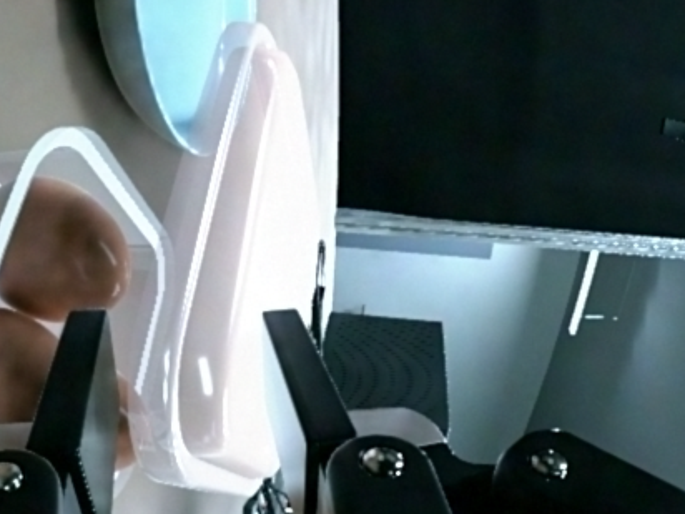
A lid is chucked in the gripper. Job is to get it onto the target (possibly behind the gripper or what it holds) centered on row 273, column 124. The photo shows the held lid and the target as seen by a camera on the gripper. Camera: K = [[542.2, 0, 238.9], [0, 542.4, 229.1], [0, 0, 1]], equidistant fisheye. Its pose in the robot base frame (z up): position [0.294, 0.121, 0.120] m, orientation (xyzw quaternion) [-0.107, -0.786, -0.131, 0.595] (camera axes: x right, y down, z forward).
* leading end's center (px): (241, 285)
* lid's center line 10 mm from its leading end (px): (281, 288)
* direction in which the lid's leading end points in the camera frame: [-0.96, -0.06, 0.26]
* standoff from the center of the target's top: 33.4 mm
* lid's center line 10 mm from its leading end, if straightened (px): (281, 289)
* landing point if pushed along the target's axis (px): (120, 271)
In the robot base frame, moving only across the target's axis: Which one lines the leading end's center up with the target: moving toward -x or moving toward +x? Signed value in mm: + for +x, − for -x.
-2.1
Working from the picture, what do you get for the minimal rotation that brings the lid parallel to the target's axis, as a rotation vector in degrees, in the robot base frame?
[-1, 0, 0]
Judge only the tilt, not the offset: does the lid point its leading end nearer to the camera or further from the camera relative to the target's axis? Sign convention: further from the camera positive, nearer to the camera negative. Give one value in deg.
0
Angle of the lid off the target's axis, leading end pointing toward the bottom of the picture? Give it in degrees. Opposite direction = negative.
1
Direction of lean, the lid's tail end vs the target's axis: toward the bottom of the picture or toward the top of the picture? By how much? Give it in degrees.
up, 1°
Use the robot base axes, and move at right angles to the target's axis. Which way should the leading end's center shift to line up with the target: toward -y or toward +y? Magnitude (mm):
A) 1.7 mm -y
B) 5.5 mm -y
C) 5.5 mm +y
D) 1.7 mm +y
D
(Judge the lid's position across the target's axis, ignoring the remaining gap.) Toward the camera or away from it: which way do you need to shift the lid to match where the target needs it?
Away
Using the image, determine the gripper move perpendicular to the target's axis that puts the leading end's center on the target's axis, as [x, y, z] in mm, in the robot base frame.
[-2.1, 1.7, 0.0]
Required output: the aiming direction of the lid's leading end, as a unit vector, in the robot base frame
[0.01, 0.02, -1.00]
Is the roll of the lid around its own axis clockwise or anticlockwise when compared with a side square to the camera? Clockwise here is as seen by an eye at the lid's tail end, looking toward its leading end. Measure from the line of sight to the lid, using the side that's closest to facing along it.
clockwise
